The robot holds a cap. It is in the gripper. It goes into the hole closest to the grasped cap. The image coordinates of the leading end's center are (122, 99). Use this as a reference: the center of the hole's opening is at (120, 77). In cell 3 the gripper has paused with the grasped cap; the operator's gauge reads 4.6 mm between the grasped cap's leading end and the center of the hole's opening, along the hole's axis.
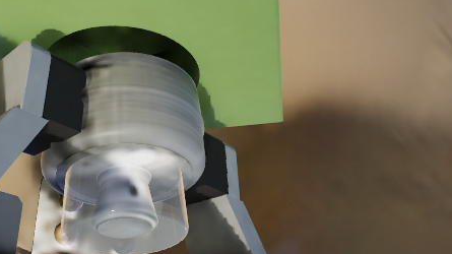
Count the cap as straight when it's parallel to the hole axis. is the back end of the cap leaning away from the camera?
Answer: no

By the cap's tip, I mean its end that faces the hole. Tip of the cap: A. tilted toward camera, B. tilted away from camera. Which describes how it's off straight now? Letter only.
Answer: B

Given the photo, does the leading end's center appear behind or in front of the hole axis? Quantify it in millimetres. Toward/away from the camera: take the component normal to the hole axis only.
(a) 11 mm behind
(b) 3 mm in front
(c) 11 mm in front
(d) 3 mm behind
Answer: d

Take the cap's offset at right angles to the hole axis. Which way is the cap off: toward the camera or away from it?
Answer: Away from the camera, 3 mm.

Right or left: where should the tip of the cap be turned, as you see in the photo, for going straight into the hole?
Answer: right

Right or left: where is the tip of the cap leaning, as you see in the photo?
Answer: left
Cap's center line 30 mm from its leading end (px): (125, 205)
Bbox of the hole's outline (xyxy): [41, 26, 199, 116]
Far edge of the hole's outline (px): (118, 116)
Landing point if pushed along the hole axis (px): (123, 84)
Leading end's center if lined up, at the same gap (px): (119, 92)
